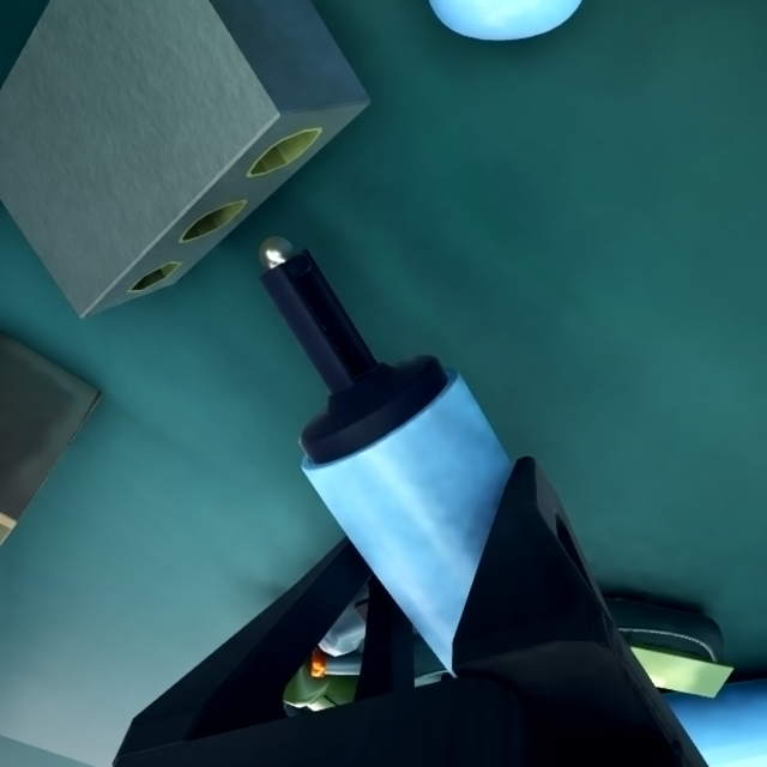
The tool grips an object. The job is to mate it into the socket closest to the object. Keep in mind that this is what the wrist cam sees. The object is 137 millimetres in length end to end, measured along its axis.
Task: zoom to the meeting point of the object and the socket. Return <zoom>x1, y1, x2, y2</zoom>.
<zoom>80, 110, 370, 400</zoom>
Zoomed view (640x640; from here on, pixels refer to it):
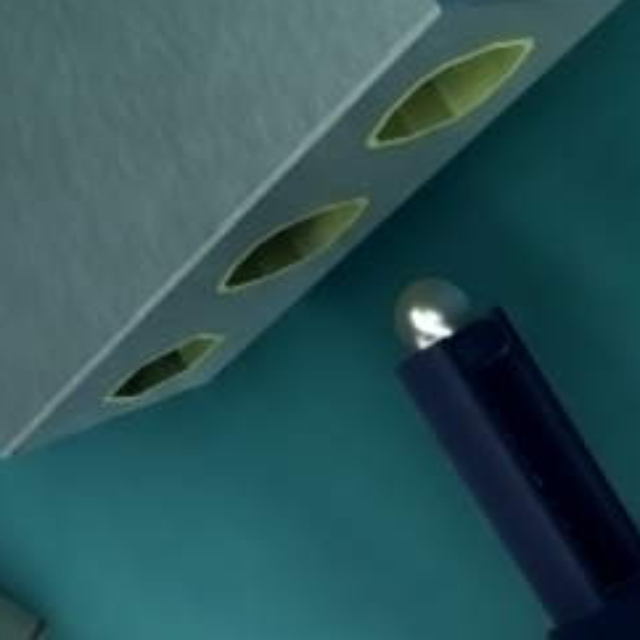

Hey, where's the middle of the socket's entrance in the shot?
x=293, y=245

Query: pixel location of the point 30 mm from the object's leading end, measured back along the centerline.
x=580, y=551

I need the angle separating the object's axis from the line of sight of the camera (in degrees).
85.9°

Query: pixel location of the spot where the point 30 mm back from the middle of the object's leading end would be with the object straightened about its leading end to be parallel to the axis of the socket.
x=584, y=552

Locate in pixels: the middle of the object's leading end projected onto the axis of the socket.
x=343, y=322

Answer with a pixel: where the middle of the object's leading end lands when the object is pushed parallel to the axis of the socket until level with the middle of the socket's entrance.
x=364, y=207

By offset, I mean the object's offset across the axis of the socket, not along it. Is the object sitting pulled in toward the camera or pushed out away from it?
Pushed out away from the camera, 2 mm.

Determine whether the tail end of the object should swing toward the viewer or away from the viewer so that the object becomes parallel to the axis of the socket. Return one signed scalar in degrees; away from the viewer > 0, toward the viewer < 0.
-5.8

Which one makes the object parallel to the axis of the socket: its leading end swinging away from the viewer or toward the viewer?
away
